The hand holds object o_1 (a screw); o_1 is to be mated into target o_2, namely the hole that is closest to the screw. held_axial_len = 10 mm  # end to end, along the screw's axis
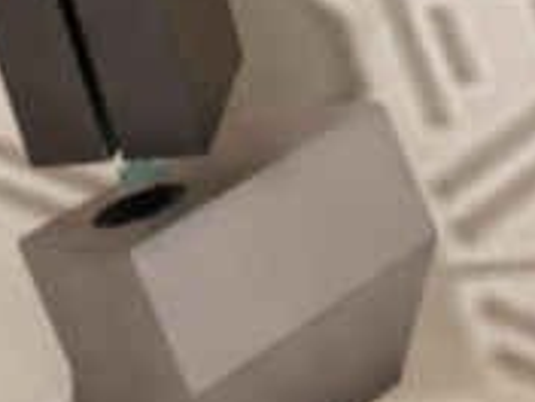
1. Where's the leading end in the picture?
(146, 182)
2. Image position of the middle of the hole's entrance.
(139, 205)
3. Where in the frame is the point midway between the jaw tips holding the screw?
(152, 148)
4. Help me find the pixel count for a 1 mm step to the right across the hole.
11.0
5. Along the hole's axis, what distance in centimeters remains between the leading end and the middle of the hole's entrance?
0.1 cm
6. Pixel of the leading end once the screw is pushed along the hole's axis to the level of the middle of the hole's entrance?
(150, 192)
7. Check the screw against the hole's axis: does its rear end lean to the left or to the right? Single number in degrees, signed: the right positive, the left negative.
8
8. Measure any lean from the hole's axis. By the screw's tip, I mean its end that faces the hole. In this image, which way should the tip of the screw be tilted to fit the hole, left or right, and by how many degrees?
Right, 8 degrees
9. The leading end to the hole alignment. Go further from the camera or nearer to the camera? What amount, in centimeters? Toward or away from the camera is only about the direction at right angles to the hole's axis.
Nearer, 0.3 cm
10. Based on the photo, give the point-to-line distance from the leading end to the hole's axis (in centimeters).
0.3 cm
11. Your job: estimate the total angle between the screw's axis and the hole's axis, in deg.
8°
